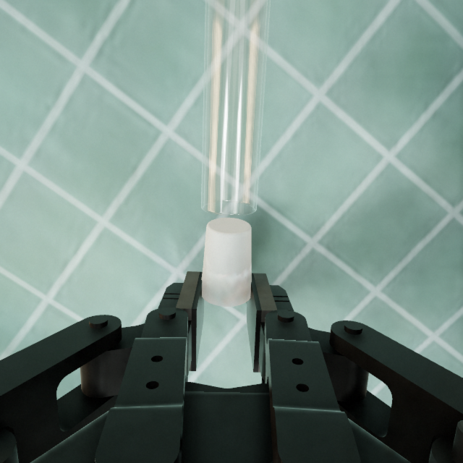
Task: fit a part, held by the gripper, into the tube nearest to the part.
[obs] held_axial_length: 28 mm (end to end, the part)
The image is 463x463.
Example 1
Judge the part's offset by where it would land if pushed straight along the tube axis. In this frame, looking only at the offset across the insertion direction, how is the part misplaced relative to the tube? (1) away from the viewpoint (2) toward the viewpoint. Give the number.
2
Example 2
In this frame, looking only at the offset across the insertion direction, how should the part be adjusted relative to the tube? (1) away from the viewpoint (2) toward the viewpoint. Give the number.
1
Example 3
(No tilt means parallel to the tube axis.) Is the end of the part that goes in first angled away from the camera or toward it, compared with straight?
toward
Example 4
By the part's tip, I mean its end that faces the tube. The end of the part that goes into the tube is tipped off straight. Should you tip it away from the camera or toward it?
away
